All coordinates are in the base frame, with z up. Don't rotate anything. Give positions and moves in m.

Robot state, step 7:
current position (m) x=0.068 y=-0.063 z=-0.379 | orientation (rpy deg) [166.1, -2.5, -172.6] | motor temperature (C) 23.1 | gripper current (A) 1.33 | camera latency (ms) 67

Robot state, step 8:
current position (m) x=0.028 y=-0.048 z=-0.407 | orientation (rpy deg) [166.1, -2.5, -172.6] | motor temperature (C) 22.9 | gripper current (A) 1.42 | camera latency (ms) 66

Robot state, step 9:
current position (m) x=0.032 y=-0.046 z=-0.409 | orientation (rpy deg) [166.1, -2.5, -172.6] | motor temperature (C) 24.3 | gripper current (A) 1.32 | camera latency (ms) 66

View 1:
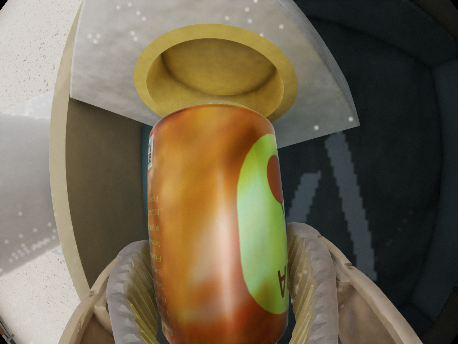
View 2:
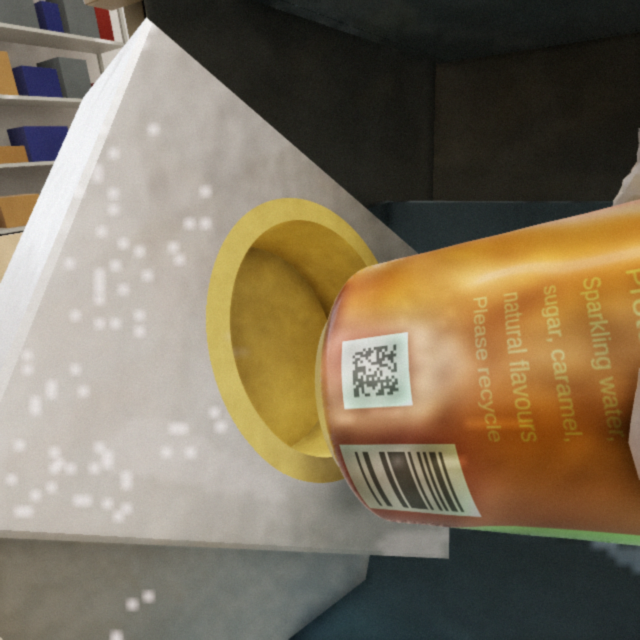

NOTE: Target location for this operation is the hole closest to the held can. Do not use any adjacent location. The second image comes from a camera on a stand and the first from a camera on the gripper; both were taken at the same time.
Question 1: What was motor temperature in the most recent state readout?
24.3 C
